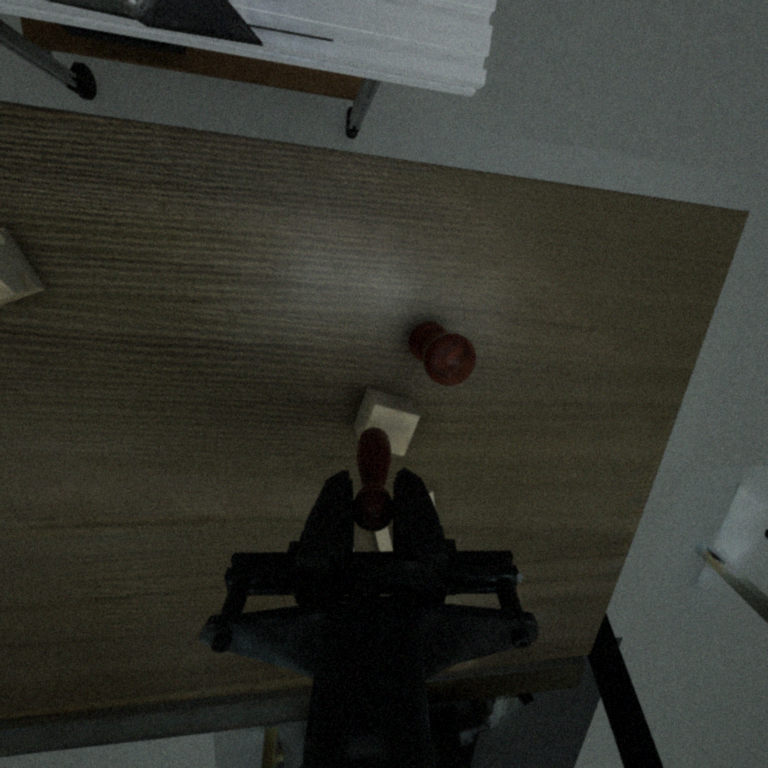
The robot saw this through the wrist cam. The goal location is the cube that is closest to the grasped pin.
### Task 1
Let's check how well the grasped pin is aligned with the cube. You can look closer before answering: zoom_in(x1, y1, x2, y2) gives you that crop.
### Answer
zoom_in(300, 330, 460, 490)
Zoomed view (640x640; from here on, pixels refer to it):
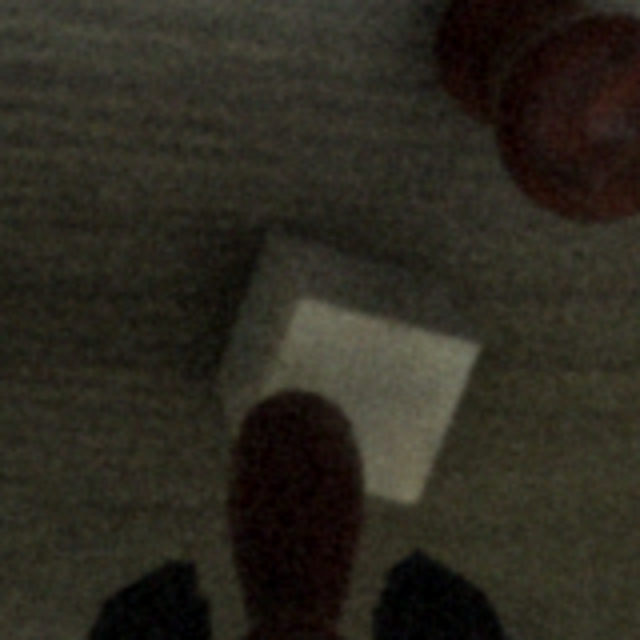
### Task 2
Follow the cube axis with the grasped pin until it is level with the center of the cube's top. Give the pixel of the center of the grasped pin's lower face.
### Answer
(286, 411)
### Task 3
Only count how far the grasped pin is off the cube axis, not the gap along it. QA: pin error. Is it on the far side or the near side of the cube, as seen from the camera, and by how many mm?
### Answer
Near side, 3.6 mm
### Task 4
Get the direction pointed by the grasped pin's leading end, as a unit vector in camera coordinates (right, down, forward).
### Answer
[-0.02, -0.33, 0.94]
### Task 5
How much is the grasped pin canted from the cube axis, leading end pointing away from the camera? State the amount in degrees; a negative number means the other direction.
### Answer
3
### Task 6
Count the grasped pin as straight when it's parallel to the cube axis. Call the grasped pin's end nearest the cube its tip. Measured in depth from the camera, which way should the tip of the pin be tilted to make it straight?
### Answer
Toward the camera
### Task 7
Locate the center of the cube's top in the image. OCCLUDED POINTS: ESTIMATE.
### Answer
(360, 406)
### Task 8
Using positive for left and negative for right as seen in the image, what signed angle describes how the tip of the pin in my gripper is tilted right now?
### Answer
-9°
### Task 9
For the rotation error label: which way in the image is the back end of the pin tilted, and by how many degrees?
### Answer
Left, 9°
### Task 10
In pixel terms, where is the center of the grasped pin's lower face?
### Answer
(296, 440)
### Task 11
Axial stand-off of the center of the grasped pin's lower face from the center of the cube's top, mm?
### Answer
9.4 mm
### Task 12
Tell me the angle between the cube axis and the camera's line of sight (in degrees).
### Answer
28°
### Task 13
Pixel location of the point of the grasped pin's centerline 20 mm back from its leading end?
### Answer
(295, 510)
